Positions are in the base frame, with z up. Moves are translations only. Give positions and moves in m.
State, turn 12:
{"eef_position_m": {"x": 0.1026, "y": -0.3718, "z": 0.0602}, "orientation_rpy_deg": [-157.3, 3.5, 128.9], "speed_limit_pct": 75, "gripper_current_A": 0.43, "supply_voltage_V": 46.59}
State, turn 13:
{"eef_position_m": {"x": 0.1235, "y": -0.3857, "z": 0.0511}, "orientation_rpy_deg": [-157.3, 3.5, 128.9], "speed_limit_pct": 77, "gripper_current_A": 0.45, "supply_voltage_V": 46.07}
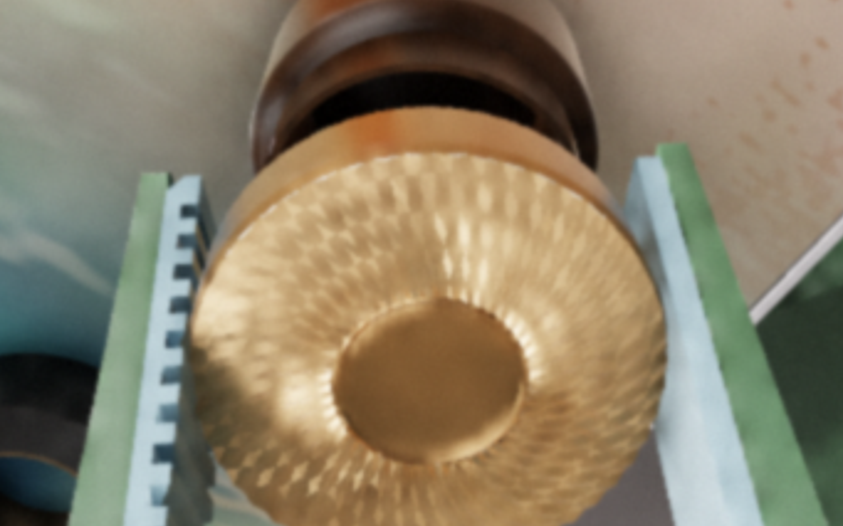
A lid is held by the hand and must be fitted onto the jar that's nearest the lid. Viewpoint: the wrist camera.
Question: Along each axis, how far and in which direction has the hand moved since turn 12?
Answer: {"x": 0.0209, "y": -0.0139, "z": -0.0091}
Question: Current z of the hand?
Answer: 0.0511
